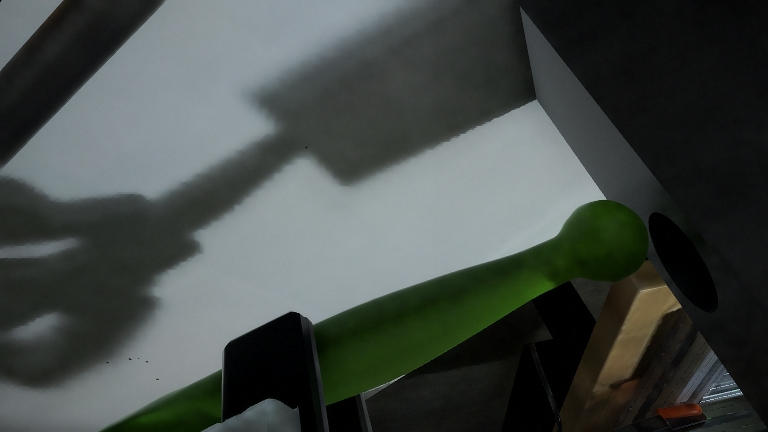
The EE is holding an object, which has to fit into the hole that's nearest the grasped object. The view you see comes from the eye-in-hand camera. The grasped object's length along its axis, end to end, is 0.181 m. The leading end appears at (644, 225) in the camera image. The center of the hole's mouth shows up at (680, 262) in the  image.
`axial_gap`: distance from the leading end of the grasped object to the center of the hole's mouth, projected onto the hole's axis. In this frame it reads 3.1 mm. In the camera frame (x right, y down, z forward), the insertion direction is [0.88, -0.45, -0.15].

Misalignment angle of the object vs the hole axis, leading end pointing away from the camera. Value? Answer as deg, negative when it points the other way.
-1
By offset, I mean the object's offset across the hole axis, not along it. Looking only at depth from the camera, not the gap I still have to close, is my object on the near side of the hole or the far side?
It's on the near side.
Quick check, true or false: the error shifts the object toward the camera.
True
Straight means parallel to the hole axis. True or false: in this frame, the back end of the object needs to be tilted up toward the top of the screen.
False
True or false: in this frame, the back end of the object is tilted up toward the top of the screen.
True
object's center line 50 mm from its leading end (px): (428, 314)
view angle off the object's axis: 77 degrees
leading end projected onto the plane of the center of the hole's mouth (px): (658, 219)
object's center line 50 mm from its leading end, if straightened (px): (432, 325)
